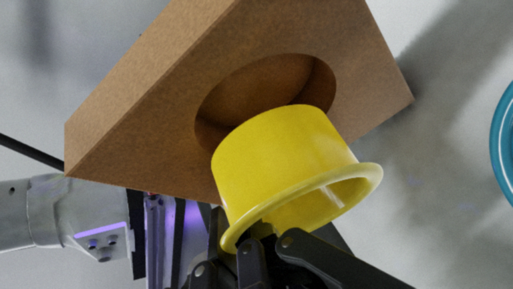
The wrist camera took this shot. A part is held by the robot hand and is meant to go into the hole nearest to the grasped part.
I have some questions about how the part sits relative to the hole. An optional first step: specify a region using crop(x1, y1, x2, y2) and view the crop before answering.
crop(140, 10, 410, 280)
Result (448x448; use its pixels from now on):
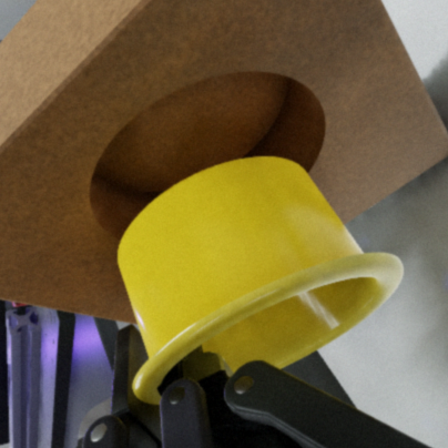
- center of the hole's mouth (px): (212, 174)
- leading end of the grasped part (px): (213, 222)
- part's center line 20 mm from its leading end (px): (238, 271)
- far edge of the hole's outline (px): (236, 230)
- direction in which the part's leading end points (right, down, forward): [-0.38, -0.79, 0.48]
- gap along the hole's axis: 4.0 mm
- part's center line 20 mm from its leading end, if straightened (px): (235, 270)
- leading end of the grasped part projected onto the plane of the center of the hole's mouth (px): (209, 213)
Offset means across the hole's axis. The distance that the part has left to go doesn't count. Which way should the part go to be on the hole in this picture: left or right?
right
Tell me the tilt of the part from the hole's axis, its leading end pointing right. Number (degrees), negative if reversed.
-2
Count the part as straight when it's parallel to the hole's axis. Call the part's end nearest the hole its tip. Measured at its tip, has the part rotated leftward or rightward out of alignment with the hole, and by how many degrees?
Leftward, 2°
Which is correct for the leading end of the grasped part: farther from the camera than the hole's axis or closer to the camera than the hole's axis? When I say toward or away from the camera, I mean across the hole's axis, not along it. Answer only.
farther
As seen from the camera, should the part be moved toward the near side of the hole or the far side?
near
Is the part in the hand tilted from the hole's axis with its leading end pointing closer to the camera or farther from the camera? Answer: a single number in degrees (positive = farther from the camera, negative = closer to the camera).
-4
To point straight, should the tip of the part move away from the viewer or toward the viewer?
away
